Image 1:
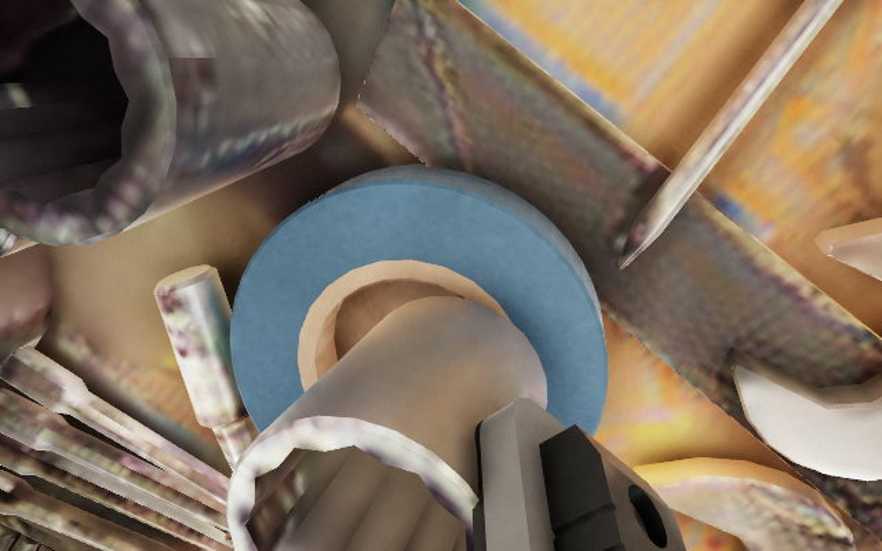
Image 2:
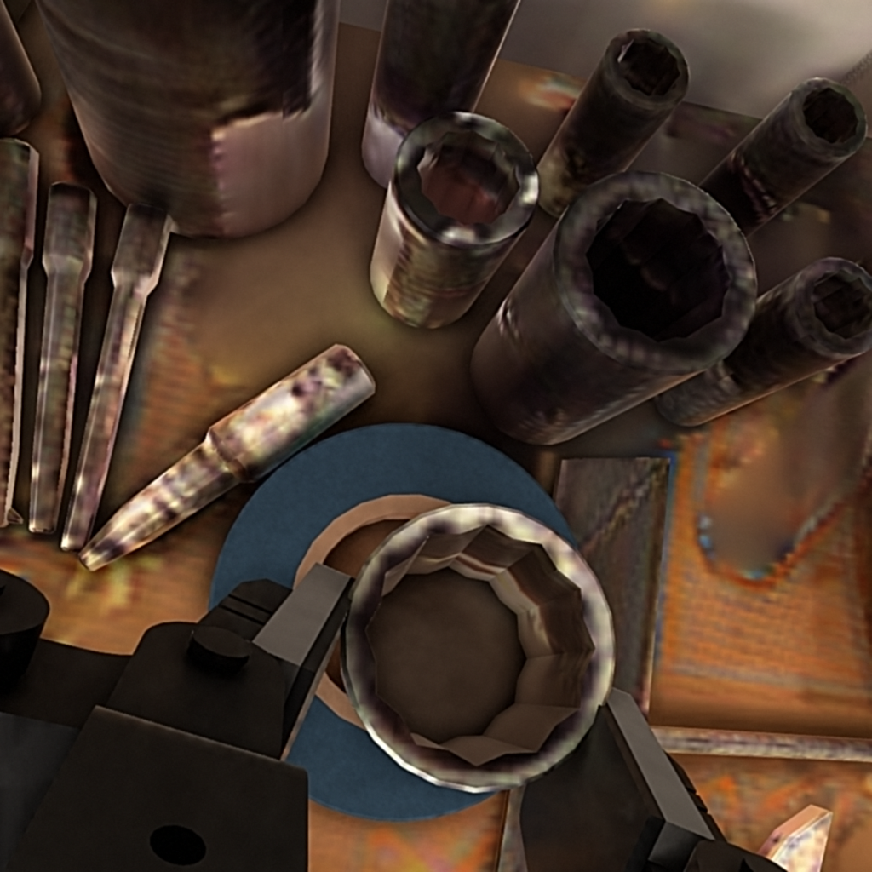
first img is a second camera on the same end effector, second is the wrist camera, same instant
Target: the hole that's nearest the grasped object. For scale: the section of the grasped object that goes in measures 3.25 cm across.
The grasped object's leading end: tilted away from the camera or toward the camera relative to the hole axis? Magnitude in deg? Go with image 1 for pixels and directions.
3 degrees toward
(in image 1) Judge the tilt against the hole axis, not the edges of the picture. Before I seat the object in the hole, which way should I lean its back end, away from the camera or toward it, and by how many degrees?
Toward the camera, by 3 degrees.
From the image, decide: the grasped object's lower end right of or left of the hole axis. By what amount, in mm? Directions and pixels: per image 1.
7.6 mm right
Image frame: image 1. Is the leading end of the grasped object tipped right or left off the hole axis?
right
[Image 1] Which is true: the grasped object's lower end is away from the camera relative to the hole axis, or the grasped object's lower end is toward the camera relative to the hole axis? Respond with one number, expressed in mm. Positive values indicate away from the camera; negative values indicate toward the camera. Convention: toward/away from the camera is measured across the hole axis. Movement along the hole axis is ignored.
-3.0
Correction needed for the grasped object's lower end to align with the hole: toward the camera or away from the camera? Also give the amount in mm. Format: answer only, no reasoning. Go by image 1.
3.0 mm away
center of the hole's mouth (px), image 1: (409, 371)
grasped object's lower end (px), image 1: (451, 385)
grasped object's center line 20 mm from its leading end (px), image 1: (413, 451)
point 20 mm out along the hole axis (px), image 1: (379, 433)
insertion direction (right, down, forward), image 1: [0.17, -0.32, 0.93]
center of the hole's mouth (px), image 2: (409, 611)
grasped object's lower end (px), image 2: (435, 655)
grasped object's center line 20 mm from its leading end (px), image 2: (454, 648)
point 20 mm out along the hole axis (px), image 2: (431, 611)
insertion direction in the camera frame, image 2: [-0.20, 0.21, 0.96]
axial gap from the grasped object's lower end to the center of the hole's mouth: 3.8 mm
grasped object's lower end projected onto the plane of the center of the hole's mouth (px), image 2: (431, 654)
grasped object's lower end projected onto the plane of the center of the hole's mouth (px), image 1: (455, 374)
